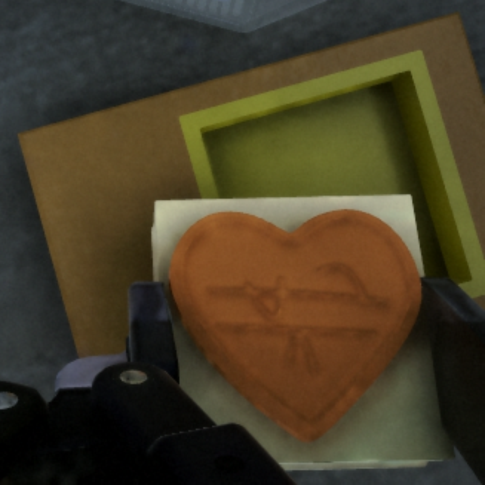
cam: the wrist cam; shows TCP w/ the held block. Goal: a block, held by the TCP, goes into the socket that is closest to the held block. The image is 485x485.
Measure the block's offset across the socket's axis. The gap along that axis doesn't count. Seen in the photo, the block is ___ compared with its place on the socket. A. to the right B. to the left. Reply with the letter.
B
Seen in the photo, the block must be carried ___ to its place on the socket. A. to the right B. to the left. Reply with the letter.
A
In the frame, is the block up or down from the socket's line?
It's down from the line in the frame.
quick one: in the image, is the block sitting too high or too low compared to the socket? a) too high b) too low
b
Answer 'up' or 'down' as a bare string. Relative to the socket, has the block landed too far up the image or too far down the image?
down
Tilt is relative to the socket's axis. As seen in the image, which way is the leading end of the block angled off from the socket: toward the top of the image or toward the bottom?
bottom
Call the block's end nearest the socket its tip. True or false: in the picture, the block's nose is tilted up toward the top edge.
False
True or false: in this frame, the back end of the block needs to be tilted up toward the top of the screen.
False
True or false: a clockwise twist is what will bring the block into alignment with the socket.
False
